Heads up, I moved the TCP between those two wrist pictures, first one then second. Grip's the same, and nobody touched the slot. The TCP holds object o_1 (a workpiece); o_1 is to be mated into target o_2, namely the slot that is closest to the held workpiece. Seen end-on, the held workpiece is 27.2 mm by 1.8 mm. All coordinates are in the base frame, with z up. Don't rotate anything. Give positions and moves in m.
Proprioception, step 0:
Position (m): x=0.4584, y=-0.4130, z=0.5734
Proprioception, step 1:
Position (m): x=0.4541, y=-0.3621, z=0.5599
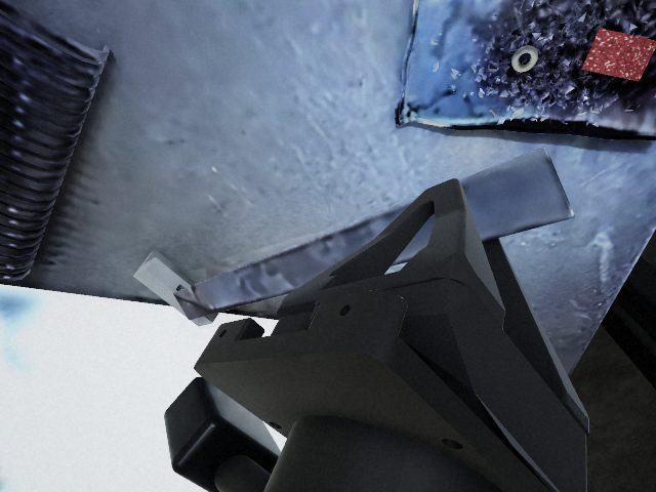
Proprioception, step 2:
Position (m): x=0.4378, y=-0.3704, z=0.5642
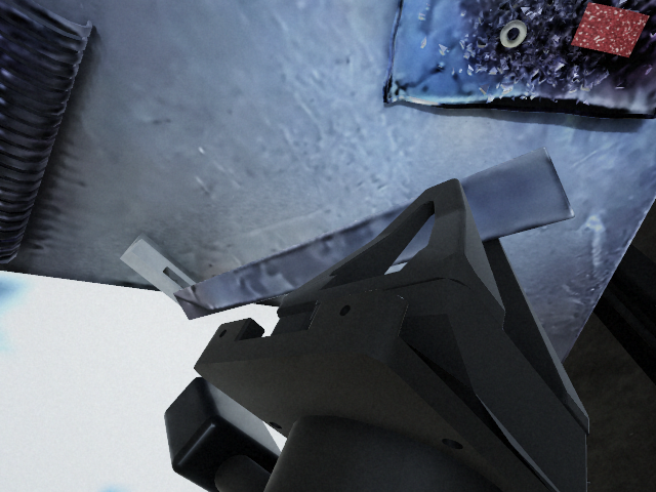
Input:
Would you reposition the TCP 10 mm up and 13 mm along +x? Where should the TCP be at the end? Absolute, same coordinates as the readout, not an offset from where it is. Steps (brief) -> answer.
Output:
Now at x=0.4378, y=-0.3704, z=0.5642
Move by x=0.0130, y=0.0000, z=0.0100
x: 0.4378 + 0.0130 = 0.4508
y: -0.3704 + 0.0000 = -0.3704
z: 0.5642 + 0.0100 = 0.5742
=> x=0.4508, y=-0.3704, z=0.5742

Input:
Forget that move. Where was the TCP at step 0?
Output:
x=0.4584, y=-0.4130, z=0.5734
